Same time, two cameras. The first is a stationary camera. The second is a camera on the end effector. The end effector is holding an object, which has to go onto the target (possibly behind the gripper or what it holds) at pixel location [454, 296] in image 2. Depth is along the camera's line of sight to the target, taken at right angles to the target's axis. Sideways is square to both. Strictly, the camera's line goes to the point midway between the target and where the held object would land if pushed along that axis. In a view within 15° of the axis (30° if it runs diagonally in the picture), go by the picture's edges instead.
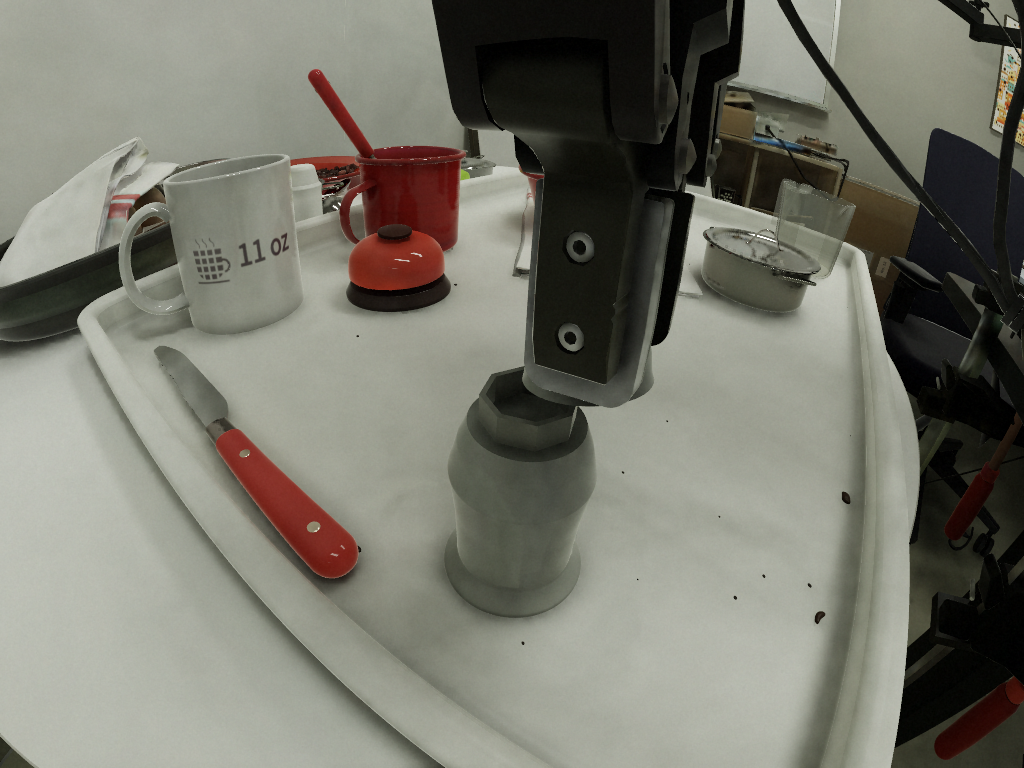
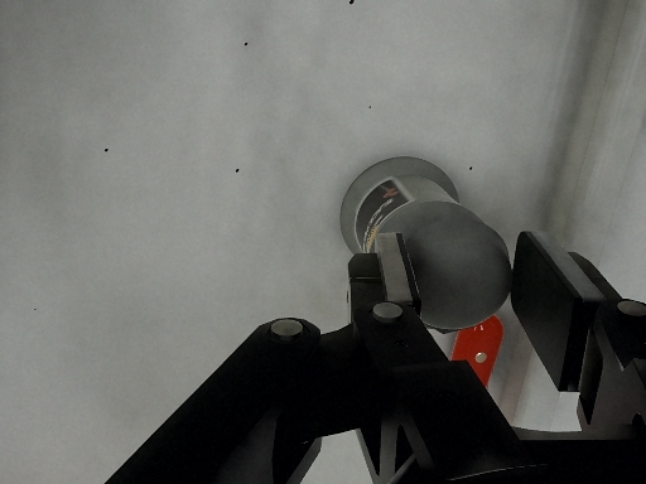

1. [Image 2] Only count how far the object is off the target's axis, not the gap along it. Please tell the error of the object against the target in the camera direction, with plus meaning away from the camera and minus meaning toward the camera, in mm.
-12.1 mm
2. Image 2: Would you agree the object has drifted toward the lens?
Yes
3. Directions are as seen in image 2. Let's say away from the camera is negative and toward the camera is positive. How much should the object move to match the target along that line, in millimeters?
-12.1 mm
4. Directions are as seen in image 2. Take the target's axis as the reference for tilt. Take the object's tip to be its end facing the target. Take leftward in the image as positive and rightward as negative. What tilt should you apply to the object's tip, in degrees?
11°
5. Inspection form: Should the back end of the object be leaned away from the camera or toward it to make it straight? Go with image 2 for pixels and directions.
The back end should be leaned 5° toward the camera.
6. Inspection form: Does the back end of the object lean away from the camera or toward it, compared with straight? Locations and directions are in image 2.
The back end leans 5° away from the camera.
